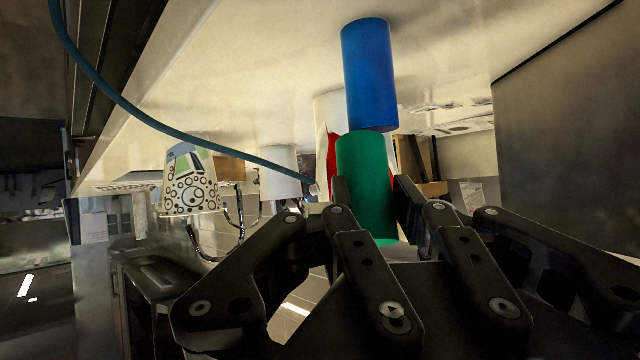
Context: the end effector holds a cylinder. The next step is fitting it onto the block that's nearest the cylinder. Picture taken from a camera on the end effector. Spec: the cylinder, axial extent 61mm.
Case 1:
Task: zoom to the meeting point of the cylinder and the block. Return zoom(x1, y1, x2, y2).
zoom(240, 70, 430, 260)
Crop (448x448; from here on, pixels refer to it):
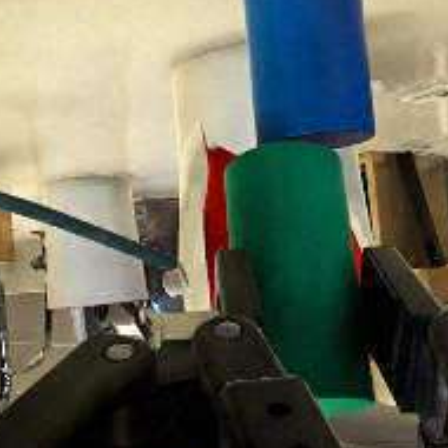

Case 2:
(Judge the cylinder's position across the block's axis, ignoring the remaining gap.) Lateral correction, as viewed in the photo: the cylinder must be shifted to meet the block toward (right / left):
Right

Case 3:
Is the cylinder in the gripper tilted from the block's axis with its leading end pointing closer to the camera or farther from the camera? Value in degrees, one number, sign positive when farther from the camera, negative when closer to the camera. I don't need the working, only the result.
20

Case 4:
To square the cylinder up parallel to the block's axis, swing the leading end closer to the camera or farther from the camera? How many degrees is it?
20° closer

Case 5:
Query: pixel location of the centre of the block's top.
(315, 143)

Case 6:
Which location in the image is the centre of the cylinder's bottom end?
(282, 169)

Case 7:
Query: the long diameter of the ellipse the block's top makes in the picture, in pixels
120

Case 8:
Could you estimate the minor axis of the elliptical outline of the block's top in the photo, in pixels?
19

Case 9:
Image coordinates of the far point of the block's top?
(315, 152)

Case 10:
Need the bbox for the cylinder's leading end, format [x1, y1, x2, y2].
[224, 139, 341, 194]

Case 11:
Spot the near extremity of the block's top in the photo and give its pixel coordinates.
(316, 133)

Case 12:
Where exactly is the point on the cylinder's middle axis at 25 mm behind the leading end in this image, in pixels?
(292, 261)

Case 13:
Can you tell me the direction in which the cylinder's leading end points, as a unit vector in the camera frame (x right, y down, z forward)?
[-0.05, -0.93, 0.35]

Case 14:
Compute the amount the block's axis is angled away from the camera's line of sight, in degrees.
81

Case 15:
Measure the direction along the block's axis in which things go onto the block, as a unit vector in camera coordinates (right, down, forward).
[-0.09, -1.00, 0.02]

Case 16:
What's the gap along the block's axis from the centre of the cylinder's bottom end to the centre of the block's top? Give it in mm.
6 mm

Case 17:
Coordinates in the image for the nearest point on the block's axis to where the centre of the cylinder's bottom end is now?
(317, 165)

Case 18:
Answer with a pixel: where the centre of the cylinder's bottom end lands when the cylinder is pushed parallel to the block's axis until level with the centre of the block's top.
(280, 147)

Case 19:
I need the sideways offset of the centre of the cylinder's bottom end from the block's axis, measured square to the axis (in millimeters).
9
